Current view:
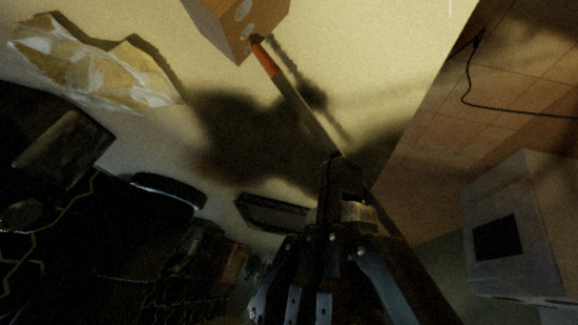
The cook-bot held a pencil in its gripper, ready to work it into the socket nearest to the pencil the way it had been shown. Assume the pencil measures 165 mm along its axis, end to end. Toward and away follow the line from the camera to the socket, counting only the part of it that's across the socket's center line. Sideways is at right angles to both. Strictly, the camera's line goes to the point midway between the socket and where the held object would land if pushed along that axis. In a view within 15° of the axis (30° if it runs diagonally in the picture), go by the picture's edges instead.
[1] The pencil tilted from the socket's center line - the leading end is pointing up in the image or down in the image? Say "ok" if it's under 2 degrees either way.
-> Up

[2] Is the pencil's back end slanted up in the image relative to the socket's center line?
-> No

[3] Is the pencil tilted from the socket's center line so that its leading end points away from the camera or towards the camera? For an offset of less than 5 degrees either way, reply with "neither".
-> neither

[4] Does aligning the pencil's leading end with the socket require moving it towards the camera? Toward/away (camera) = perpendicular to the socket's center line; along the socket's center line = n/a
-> No
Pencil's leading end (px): [250, 40]
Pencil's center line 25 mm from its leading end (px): [285, 86]
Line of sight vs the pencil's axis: 77 degrees
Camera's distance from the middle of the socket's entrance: 13.2 cm
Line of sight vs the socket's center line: 74 degrees
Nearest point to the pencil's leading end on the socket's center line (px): [253, 38]
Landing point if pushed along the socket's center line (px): [243, 33]
